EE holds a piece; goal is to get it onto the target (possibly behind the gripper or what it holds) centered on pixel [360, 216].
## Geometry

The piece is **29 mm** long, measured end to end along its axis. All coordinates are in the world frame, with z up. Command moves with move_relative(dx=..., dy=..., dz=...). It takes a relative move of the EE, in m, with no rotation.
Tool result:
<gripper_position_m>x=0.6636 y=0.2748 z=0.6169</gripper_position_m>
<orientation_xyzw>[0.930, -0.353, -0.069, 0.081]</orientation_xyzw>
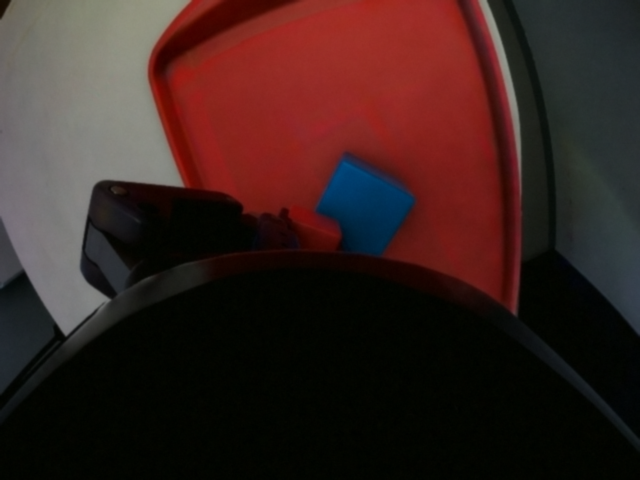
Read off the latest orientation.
[0.930, -0.353, -0.069, 0.081]
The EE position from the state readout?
x=0.6636 y=0.2748 z=0.6169
